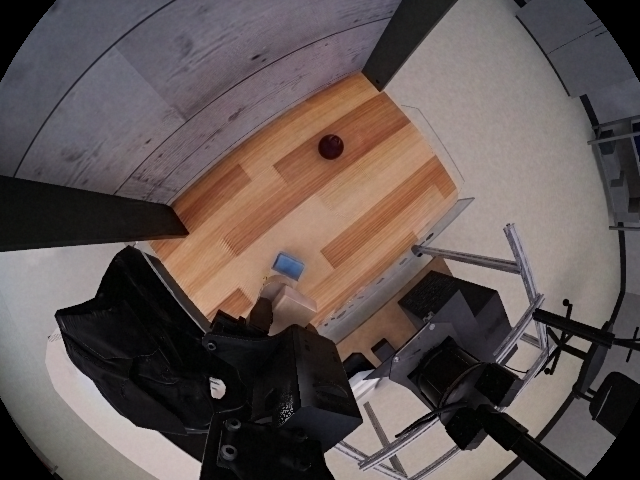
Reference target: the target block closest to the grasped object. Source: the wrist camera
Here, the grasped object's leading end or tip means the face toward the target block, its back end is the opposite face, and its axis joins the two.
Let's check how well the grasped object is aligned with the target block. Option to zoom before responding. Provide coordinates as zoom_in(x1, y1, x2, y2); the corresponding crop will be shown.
zoom_in(230, 250, 340, 360)
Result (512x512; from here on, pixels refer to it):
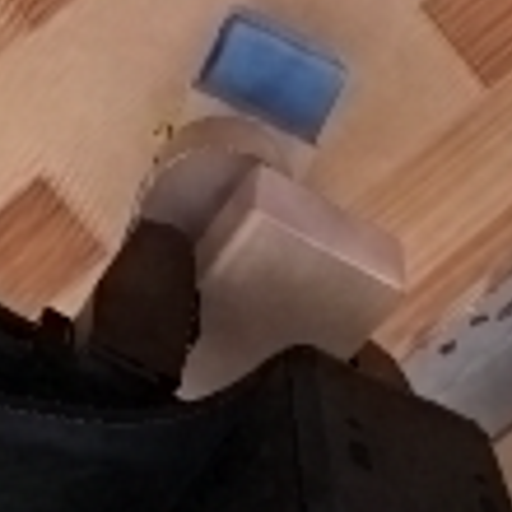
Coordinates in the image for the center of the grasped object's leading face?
x=238, y=317
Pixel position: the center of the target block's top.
x=218, y=224
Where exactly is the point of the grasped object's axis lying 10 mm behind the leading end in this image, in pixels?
x=234, y=355
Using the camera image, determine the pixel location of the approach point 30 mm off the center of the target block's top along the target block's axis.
x=213, y=279
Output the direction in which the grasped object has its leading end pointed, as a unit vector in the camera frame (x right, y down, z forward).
[-0.05, -0.36, 0.93]
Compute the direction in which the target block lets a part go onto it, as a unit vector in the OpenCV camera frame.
[-0.14, -0.06, 0.99]
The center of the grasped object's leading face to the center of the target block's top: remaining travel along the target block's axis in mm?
Unclear from this far: roughly 0 to 16 mm. A closer look would settle it.
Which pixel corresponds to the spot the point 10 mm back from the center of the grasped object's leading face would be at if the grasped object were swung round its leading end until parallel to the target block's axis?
x=238, y=339
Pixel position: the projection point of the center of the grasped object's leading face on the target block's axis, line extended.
x=216, y=244
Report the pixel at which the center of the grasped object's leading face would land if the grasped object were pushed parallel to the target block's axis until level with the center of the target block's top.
x=239, y=293
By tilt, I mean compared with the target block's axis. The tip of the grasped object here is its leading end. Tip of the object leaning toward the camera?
Yes
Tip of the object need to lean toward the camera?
No
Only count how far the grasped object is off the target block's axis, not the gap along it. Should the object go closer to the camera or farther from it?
Closer
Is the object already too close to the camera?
No
